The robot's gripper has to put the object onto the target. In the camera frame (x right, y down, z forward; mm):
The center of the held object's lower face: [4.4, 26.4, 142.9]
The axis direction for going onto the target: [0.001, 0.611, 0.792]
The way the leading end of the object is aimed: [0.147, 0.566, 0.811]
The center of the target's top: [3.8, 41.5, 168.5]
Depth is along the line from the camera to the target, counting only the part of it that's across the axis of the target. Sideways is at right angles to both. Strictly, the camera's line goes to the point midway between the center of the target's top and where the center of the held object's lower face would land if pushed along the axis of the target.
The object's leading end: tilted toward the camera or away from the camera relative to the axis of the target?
Away
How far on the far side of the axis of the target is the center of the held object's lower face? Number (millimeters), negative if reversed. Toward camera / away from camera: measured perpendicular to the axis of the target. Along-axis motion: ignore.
-4
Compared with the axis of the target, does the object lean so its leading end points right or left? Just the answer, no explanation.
Right
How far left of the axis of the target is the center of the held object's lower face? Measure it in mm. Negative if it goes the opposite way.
-1
